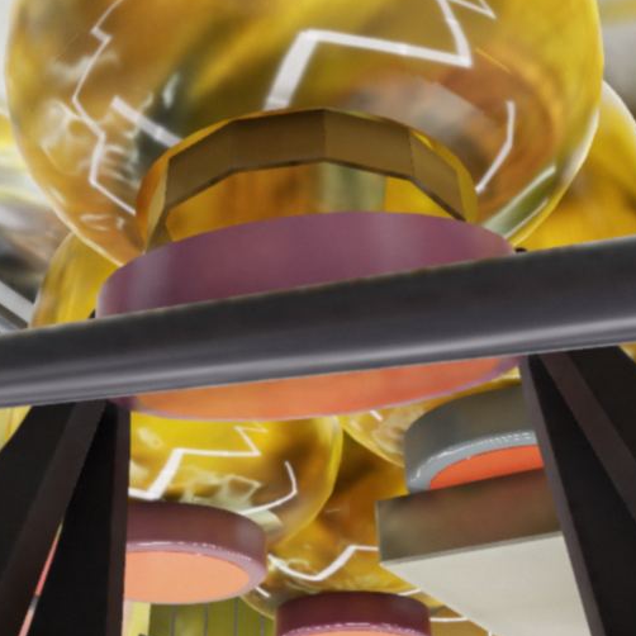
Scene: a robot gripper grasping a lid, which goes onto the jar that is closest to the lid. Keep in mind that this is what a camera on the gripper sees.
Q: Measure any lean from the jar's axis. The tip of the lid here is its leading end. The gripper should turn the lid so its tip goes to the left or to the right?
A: So the tip goes to the right.
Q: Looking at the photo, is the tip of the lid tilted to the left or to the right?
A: To the left.
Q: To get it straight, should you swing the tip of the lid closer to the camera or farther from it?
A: farther
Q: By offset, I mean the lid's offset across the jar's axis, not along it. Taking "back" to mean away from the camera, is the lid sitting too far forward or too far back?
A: too far forward
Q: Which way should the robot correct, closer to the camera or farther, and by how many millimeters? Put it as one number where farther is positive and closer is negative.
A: +9 mm
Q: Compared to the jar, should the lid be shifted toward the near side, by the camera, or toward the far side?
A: Toward the far side, 9 mm.
